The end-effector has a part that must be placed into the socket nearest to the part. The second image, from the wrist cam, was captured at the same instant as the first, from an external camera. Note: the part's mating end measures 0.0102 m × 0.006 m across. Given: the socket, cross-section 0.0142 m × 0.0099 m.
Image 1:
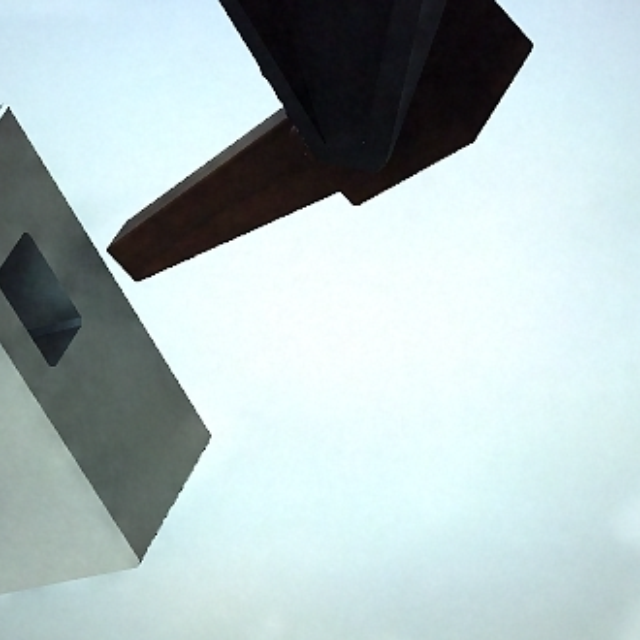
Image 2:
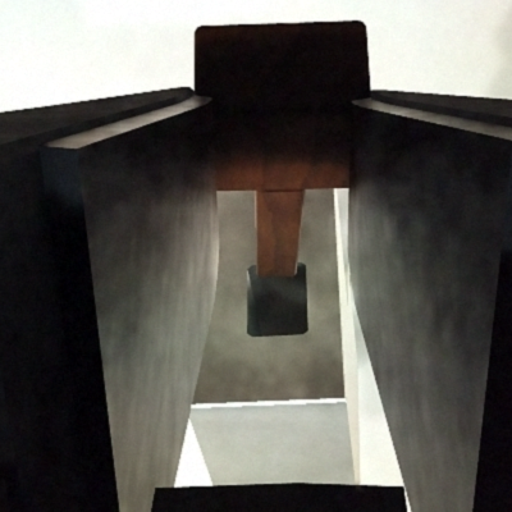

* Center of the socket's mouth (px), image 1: (39, 299)
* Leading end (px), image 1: (130, 252)
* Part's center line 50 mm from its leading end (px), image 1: (411, 90)
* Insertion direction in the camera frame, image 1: [-0.83, 0.19, 0.53]
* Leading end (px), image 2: (275, 260)
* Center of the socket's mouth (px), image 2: (277, 298)
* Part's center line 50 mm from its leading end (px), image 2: (279, 110)
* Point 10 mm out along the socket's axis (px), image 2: (270, 264)
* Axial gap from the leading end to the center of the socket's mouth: 16.6 mm
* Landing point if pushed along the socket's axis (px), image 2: (286, 318)
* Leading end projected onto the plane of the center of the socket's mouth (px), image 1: (18, 281)
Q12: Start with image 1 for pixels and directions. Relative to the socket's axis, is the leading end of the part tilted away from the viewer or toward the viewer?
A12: Away
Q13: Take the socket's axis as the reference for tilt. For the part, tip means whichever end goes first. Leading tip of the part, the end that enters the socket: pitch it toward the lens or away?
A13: Toward the lens
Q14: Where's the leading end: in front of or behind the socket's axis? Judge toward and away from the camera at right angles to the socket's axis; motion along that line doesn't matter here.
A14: In front
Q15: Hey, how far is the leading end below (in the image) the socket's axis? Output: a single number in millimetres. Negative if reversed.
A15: -2.7
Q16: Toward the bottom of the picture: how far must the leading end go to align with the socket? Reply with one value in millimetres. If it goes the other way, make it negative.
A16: 2.7
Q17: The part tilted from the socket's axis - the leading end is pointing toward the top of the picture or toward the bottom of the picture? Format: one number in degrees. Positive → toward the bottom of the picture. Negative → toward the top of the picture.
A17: 11
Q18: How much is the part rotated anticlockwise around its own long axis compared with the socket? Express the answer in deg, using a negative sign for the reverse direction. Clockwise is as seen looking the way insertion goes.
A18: 0
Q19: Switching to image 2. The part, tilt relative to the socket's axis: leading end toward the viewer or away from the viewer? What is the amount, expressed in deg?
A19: Away, 16 degrees
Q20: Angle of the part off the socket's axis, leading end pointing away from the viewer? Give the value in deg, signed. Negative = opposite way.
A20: 16
